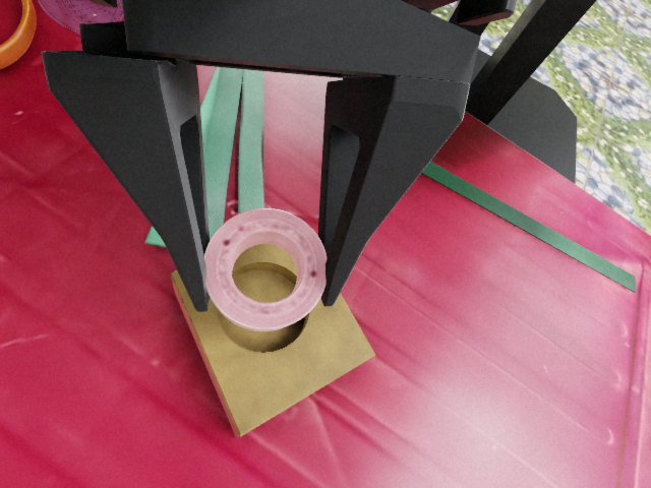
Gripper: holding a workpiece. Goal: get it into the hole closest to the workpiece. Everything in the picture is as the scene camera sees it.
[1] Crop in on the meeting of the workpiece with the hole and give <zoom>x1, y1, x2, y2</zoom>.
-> <zoom>110, 190, 350, 430</zoom>
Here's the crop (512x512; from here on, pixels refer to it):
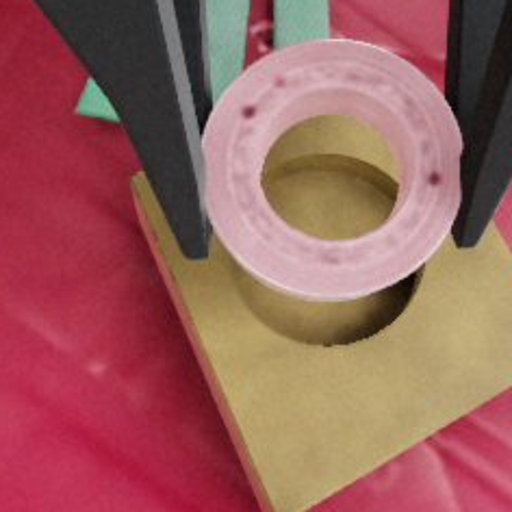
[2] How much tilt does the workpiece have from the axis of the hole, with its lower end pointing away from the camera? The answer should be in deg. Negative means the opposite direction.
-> +12.5
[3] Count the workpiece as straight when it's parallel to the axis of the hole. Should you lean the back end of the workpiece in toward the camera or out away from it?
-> away
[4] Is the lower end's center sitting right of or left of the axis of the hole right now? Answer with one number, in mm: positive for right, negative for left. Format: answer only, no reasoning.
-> -4
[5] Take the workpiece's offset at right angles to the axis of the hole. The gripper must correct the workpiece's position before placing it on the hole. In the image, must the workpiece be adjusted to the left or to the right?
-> To the right
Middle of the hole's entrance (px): (329, 244)
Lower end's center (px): (330, 181)
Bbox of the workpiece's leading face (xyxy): [207, 69, 445, 301]
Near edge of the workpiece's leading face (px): (289, 296)
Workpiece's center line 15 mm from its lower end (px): (336, 164)
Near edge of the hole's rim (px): (295, 341)
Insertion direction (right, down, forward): [-0.26, 0.45, 0.85]
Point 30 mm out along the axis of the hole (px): (349, 192)
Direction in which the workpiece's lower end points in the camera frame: [-0.21, 0.26, 0.94]
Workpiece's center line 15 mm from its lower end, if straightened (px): (342, 145)
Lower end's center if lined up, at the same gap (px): (351, 185)
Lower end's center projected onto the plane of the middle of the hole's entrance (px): (311, 241)
